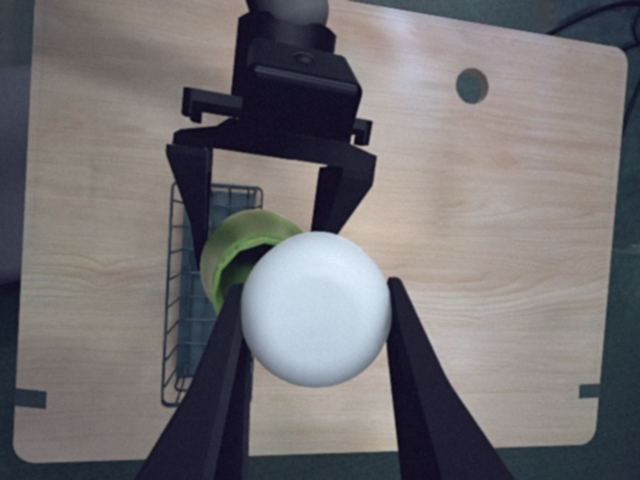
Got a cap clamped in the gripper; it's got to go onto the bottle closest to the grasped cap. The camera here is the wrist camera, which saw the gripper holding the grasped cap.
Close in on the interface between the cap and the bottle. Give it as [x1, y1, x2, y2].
[120, 110, 490, 480]
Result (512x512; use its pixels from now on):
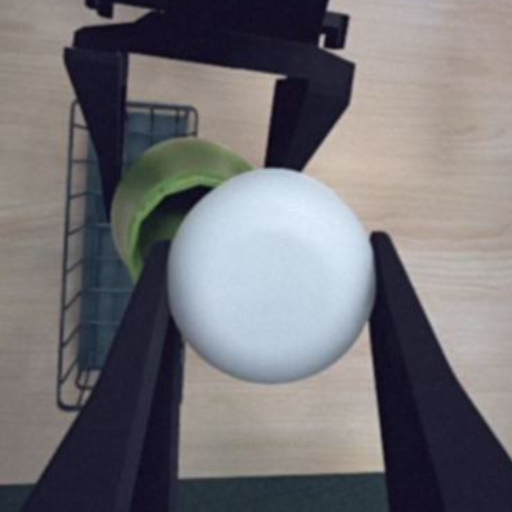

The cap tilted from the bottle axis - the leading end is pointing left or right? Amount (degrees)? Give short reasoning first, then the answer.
Leading end at (272, 258)
30 mm back along its center line: (272, 293)
If it were straight, that would be at (300, 286)
The difference has a component of 27.4 px left
At about 5.23 px/mm, that's 27.4 / 5.23 = 5.2 mm
Its rear end leans asin(5.2 / 30) = 10° that way, so its leading end points right
So: Right, 10°

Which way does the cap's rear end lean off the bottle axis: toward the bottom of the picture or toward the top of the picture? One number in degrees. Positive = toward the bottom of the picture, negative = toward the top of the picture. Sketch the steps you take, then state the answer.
Leading end at (272, 258)
30 mm back along its center line: (272, 293)
If it were straight, that would be at (300, 286)
The difference has a component of 6.0 px toward the bottom of the picture
At about 5.28 px/mm, that's 6.0 / 5.28 = 1.1 mm
Its rear end leans asin(1.1 / 30) = 2° that way, so its leading end points toward the top of the picture
So: 2

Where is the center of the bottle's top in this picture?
(203, 254)

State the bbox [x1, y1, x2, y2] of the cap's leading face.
[181, 168, 362, 346]

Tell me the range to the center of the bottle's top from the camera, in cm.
14.6 cm

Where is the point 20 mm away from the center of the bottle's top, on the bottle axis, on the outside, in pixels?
(208, 269)

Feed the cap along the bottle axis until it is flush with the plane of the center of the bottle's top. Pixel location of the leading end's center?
(266, 252)
